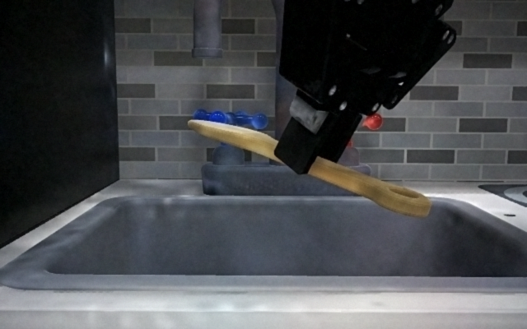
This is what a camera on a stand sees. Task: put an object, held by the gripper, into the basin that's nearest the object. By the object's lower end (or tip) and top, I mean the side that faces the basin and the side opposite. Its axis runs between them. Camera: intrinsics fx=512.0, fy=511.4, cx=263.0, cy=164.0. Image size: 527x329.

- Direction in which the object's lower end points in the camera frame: [-0.24, 0.95, 0.21]
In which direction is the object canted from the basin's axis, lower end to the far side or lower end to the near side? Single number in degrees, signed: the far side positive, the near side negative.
4.2
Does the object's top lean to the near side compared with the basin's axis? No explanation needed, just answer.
Yes
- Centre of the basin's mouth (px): x=292, y=227
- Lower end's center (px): x=291, y=163
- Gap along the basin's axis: 36 mm
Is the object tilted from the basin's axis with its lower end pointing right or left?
Left
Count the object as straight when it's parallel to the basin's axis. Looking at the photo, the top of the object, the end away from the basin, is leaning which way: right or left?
right
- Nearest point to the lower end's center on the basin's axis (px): x=293, y=164
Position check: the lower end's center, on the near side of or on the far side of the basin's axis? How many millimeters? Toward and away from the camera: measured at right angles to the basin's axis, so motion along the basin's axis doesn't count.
Can't tell exactly from this view: probably between 3 mm to the near side and 7 mm to the far side. I'd look again from closer, or from another side.
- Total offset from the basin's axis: 2 mm
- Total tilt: 14.4 degrees
